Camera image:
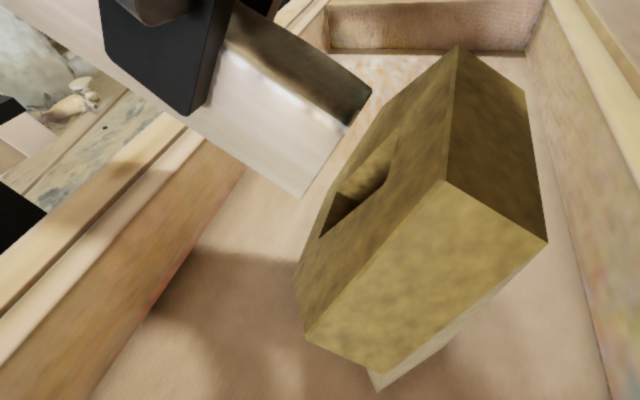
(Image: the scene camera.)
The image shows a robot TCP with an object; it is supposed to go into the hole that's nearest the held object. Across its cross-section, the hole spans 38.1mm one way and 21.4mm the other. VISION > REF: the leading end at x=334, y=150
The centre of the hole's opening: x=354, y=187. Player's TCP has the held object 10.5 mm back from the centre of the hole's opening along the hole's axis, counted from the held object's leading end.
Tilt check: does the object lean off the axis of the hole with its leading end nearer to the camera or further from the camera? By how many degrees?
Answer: nearer, 6°
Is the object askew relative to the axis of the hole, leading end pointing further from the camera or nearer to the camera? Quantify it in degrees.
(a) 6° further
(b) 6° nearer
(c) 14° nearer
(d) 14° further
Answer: b
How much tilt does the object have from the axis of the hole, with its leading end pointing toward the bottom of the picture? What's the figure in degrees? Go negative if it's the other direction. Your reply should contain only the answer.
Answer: 4
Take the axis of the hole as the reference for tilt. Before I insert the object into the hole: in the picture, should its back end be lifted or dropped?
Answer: Dropped
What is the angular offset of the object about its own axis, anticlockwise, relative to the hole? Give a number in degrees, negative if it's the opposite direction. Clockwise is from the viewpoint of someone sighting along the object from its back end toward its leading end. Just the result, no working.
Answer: -3
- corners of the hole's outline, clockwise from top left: x=401, y=121, x=385, y=183, x=318, y=239, x=337, y=190
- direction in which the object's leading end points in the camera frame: [0.84, 0.55, 0.07]
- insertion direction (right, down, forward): [0.87, 0.47, 0.15]
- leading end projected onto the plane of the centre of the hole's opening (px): x=365, y=168
